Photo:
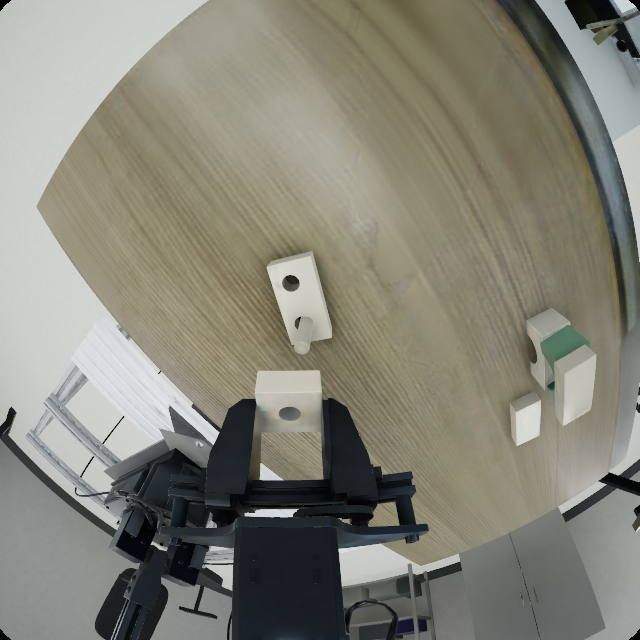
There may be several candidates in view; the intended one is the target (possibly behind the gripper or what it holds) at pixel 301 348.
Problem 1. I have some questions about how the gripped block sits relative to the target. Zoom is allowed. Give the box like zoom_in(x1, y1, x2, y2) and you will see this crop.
zoom_in(230, 320, 340, 430)
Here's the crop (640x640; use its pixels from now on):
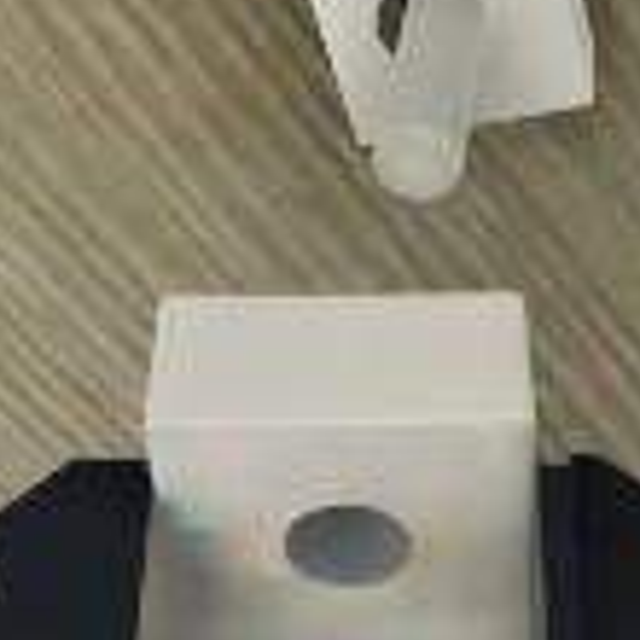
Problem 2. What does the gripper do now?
Tilt the gripped block's back end 7° left and 5° toward the camera, pivoting on its leading end. Shift the gripped block 1.8 mm right and 5.9 mm toward the camera. Then guide it straight on.
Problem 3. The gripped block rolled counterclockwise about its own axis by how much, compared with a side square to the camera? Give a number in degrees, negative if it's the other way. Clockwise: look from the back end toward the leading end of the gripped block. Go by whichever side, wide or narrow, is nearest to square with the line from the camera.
3
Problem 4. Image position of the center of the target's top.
(417, 165)
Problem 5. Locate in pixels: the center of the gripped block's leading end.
(349, 416)
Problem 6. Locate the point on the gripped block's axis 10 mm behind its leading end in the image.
(347, 502)
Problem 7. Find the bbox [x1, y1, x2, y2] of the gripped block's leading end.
[156, 286, 527, 528]
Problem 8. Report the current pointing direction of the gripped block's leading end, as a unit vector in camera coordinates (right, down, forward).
[-0.06, -0.53, 0.85]
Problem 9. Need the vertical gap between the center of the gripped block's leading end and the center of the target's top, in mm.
33.3
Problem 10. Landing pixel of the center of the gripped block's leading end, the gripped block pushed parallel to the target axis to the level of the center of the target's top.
(390, 210)
